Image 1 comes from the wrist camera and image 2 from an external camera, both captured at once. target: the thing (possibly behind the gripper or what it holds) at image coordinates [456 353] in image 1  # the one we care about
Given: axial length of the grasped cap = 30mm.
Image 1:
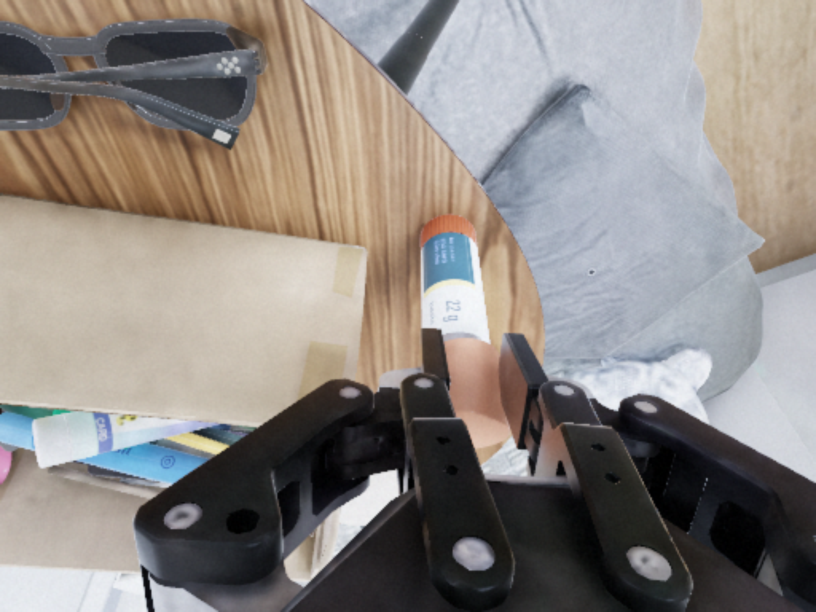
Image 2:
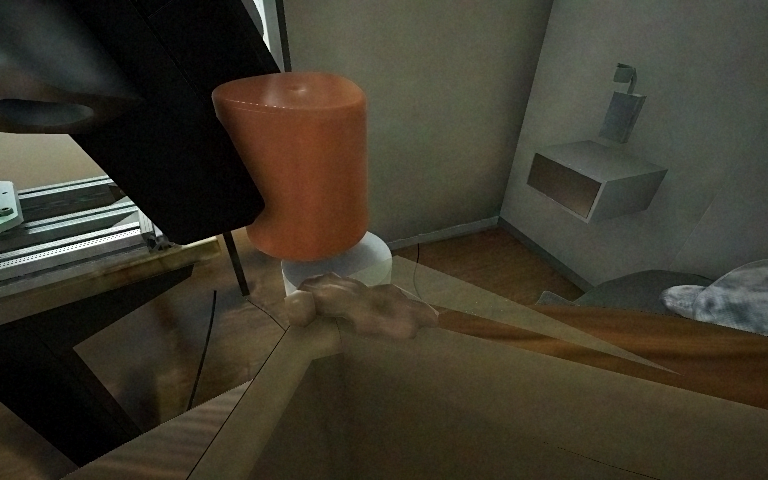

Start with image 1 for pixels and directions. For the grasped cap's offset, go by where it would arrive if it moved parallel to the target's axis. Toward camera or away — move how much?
6.6 mm away from the camera.

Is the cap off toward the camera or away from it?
toward

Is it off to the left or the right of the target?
right

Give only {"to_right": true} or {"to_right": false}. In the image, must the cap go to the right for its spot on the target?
{"to_right": false}
